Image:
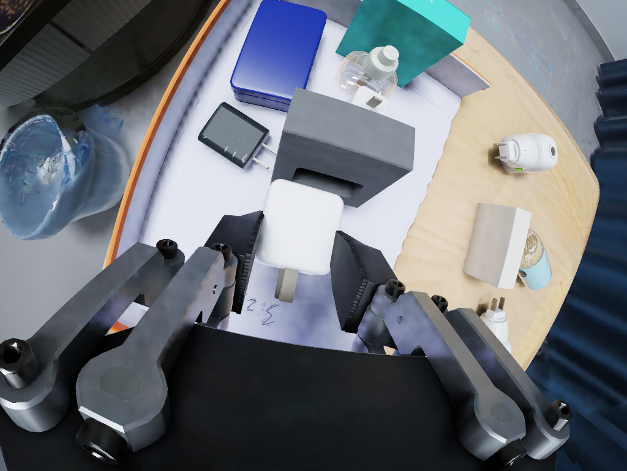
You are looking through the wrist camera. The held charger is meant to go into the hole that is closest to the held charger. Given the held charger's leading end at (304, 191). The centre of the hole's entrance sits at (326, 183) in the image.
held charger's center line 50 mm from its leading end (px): (283, 295)
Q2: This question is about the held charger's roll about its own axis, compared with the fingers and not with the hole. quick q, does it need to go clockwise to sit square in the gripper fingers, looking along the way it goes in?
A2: no
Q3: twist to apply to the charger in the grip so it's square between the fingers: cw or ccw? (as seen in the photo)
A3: ccw
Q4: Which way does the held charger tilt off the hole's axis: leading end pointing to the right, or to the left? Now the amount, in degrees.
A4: left, 1°
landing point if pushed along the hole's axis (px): (309, 168)
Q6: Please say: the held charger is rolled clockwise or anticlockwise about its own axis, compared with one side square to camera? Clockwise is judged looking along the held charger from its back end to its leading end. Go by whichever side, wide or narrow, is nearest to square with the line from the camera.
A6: clockwise
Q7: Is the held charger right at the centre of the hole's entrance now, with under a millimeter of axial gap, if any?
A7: no
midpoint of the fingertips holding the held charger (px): (297, 225)
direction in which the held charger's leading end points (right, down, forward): [0.19, -0.97, 0.18]
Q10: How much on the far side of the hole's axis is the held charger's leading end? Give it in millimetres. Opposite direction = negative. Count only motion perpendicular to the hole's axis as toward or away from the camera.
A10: -16
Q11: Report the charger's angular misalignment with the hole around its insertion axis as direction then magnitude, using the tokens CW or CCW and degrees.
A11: CW 5
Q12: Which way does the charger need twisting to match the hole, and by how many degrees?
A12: Counterclockwise, 5°
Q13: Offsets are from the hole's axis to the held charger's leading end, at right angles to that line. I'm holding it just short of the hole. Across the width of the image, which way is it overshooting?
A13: To the left.
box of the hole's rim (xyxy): [290, 166, 365, 198]
